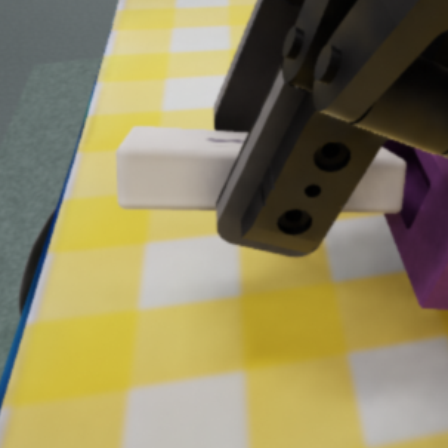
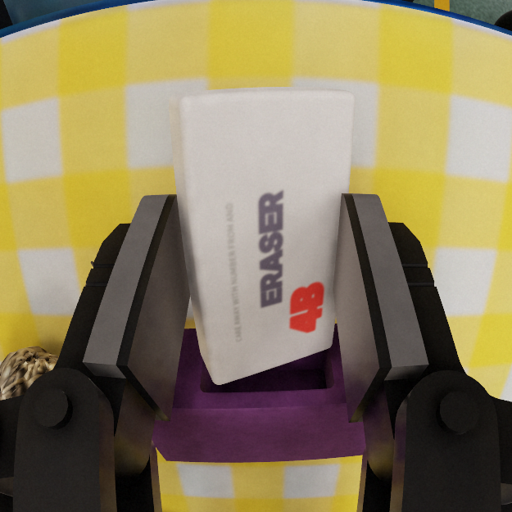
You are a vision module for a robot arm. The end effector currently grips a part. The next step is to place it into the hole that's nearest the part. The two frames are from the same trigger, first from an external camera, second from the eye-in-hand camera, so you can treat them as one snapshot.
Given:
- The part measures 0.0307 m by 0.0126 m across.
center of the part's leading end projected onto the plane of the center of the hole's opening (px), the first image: (397, 175)
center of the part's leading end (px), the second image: (266, 352)
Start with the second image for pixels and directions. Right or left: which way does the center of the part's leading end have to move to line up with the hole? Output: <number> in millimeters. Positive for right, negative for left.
-0.4
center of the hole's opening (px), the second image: (266, 367)
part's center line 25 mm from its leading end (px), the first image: (284, 169)
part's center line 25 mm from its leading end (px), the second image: (265, 263)
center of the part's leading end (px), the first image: (386, 173)
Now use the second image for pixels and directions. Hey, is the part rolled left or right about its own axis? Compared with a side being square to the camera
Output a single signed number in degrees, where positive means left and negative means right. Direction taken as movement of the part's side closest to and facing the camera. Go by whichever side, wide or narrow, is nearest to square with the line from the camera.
-23
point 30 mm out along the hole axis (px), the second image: (260, 275)
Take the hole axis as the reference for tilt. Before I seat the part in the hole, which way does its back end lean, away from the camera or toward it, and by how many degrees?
Away from the camera, by 9 degrees.
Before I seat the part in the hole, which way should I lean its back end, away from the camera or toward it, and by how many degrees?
Toward the camera, by 9 degrees.
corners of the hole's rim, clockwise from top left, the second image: (204, 346), (327, 341), (335, 388), (199, 392)
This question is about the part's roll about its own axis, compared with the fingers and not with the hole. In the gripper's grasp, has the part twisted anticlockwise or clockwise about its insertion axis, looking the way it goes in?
Anticlockwise
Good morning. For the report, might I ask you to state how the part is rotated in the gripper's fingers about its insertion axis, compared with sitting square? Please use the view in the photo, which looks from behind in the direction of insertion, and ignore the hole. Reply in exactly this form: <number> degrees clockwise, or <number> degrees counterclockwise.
25 degrees counterclockwise
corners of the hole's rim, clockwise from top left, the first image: (394, 110), (431, 184), (408, 232), (375, 155)
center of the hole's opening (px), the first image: (400, 168)
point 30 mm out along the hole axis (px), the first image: (282, 147)
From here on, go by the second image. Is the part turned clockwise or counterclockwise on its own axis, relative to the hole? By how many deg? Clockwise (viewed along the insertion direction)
23° counterclockwise
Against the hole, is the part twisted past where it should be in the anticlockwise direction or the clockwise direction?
anticlockwise
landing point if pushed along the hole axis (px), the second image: (267, 359)
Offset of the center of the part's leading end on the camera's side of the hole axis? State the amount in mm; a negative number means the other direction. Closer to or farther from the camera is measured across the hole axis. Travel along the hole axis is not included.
-2.3
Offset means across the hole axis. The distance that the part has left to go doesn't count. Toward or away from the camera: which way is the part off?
Away from the camera
